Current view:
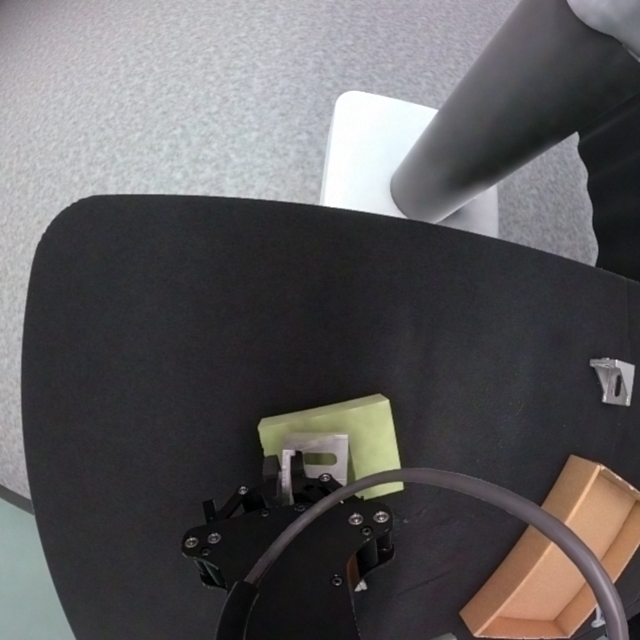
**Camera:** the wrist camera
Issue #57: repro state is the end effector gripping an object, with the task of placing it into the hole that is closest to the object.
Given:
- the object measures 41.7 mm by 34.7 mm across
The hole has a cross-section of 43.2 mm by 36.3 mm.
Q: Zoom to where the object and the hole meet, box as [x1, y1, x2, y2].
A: [230, 380, 380, 530]
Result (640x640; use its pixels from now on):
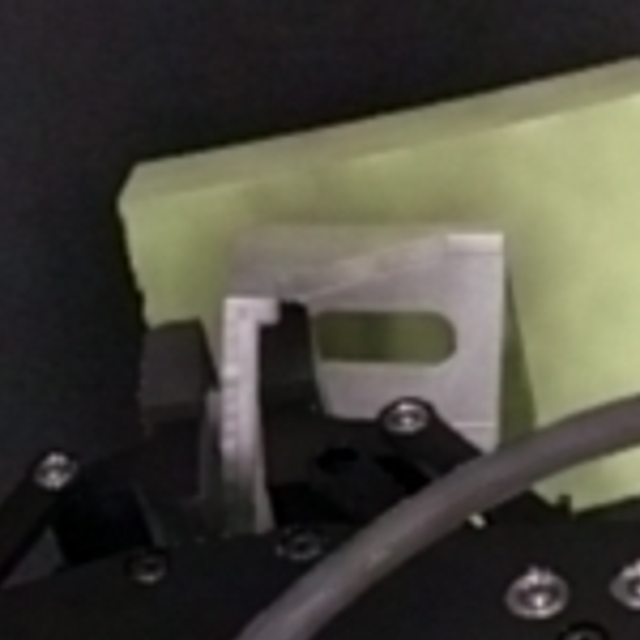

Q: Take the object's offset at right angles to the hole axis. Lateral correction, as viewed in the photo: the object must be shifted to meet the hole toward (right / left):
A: Right

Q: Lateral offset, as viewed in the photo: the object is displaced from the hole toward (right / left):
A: Left

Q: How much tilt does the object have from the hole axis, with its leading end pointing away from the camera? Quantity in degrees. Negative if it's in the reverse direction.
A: +1

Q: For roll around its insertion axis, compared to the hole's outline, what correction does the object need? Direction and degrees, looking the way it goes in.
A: Counterclockwise 13°

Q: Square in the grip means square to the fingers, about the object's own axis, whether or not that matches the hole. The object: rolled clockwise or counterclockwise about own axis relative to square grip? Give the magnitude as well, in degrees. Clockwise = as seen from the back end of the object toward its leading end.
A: clockwise, 12°

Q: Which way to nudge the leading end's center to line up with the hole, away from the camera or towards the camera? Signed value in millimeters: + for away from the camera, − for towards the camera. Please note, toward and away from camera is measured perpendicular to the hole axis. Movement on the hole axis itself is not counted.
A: +8.8

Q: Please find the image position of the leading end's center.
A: (363, 326)

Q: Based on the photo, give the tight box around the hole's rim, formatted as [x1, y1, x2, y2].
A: [220, 233, 542, 497]

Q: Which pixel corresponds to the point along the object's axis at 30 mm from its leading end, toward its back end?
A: (374, 399)

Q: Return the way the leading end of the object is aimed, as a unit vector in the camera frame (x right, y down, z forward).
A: [-0.06, 0.08, 1.00]

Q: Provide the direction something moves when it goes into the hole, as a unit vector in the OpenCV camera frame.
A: [-0.06, 0.06, 1.00]

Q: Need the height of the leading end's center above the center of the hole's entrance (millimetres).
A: 2.5 mm

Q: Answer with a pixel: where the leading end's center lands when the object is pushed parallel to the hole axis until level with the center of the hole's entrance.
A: (362, 321)
